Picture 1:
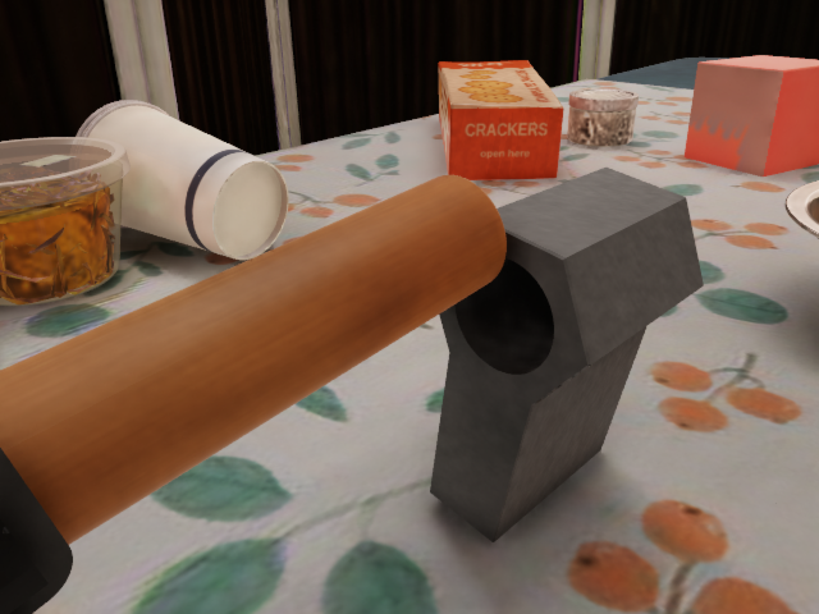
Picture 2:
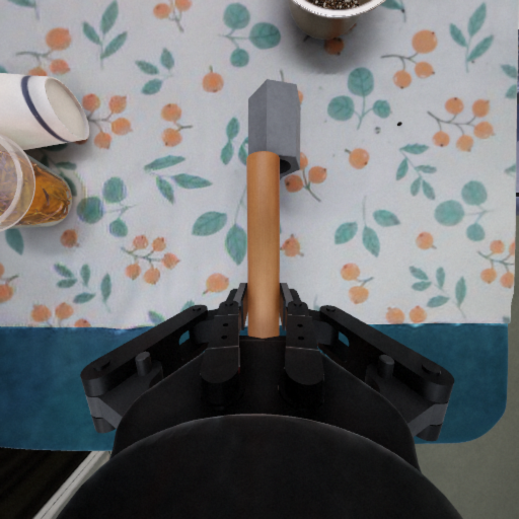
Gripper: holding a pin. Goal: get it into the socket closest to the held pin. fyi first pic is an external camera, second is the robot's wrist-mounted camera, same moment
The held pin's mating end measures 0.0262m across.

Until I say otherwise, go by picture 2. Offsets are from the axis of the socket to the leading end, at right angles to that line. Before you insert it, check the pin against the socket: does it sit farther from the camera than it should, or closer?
Closer
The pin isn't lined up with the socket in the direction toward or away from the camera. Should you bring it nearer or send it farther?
Farther
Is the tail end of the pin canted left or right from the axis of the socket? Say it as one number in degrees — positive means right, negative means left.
0.4
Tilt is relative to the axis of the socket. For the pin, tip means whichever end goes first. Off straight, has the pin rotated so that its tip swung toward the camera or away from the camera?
Toward the camera
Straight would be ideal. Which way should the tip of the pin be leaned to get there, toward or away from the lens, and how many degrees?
Away from the lens, 5.2°
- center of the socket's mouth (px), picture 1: (501, 316)
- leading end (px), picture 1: (462, 230)
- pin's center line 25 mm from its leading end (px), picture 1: (381, 273)
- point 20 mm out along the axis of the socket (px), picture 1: (441, 348)
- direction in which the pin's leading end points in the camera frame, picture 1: [0.68, -0.41, 0.61]
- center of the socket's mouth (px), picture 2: (274, 167)
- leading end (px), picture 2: (263, 158)
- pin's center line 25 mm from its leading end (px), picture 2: (263, 192)
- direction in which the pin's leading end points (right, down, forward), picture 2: [-0.01, -0.99, -0.11]
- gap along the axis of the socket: 1.7 mm
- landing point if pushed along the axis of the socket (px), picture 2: (263, 156)
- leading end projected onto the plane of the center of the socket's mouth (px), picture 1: (467, 228)
